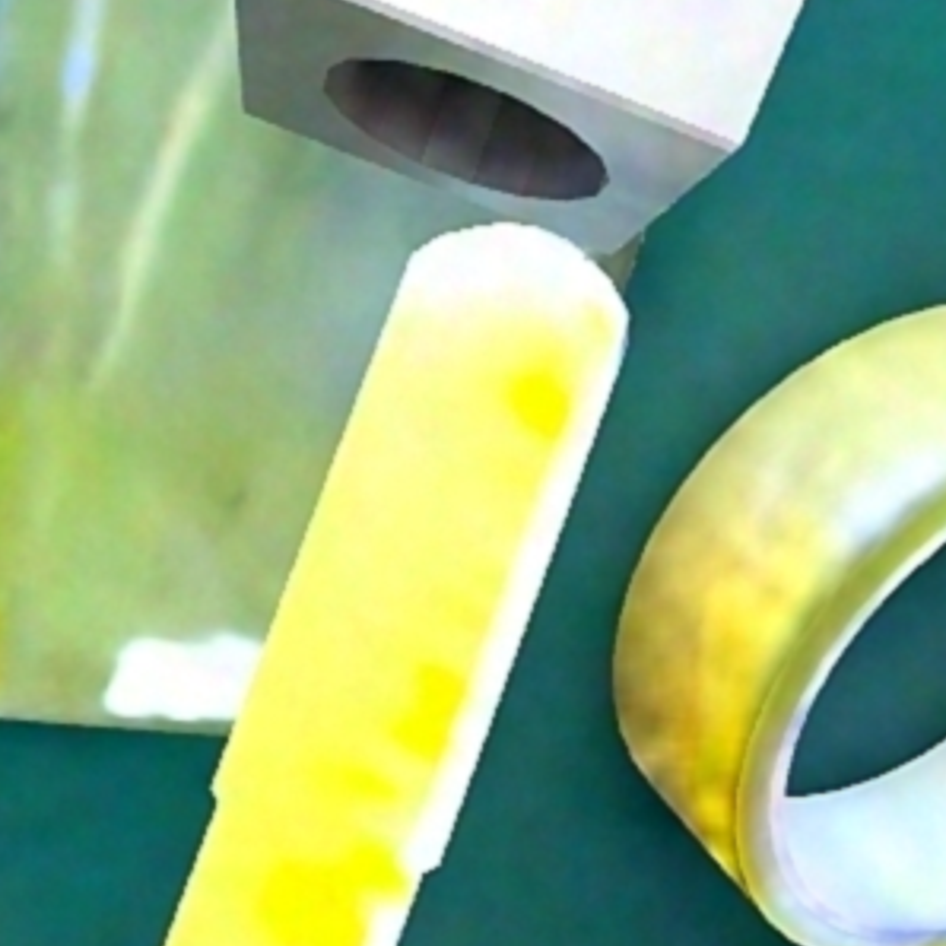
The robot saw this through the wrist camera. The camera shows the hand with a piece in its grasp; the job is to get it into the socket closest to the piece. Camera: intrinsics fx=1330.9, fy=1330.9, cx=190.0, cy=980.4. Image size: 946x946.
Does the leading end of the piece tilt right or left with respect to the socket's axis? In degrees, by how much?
0 degrees
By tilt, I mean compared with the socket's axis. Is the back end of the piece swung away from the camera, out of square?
No
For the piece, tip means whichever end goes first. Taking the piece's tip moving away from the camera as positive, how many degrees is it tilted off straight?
22°
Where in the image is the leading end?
(524, 281)
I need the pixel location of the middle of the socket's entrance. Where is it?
(464, 134)
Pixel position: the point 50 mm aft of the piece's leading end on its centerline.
(335, 794)
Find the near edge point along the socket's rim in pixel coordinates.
(477, 80)
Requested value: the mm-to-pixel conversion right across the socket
11.3
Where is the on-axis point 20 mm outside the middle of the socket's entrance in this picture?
(379, 368)
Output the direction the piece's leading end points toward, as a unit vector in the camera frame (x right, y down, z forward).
[0.35, -0.94, 0.06]
